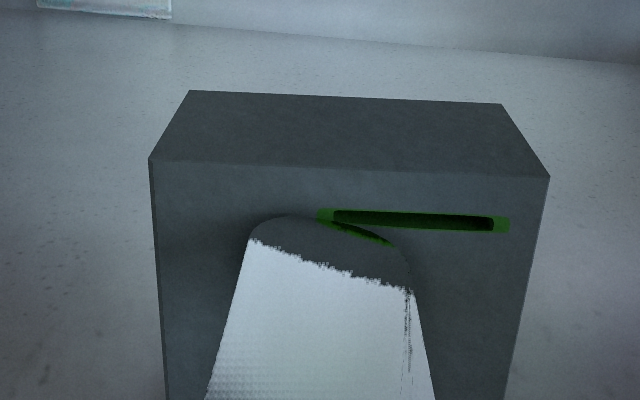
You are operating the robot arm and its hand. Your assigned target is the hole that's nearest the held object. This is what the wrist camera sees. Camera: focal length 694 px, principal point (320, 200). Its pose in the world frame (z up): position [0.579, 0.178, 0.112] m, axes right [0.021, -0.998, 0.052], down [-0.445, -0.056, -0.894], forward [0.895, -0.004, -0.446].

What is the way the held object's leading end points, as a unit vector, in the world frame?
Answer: [1.00, 0.00, -0.02]
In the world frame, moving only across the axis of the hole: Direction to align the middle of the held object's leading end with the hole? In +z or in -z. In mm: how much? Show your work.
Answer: Move right ≈ 15.4 mm, along [0.01, -0.98, 0.18]
Move away from the camera ≈ 1.8 mm, along [0.00, -0.18, -0.98]
z: 15.4 × 0.18 + 1.8 × -0.98 = 1.0 mm
Answer: +z, 1.0 mm
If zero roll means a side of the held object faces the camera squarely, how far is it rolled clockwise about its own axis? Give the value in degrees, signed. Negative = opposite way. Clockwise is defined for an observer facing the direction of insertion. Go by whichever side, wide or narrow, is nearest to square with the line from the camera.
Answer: 11
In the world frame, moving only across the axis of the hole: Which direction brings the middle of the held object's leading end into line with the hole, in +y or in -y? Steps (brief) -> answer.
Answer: Move right ≈ 15.4 mm, along [0.01, -0.98, 0.18]
Move away from the camera ≈ 1.8 mm, along [0.00, -0.18, -0.98]
y: 15.4 × -0.98 + 1.8 × -0.18 = -15.4 mm
Answer: -y
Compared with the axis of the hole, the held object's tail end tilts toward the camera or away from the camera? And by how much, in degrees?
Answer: toward, 1 degree
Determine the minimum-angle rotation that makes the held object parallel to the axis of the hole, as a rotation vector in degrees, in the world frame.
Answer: [0, -1, 1]
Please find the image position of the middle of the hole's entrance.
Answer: (413, 220)
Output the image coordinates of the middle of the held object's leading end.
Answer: (330, 222)
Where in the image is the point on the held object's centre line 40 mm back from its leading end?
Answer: (327, 357)
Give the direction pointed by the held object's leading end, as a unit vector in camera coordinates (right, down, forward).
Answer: [0.02, -0.42, 0.91]
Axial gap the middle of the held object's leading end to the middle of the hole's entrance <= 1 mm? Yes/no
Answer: yes
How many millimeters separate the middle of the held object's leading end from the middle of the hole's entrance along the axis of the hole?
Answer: 0.6 mm
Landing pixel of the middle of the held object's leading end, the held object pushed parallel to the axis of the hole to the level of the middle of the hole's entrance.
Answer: (330, 221)
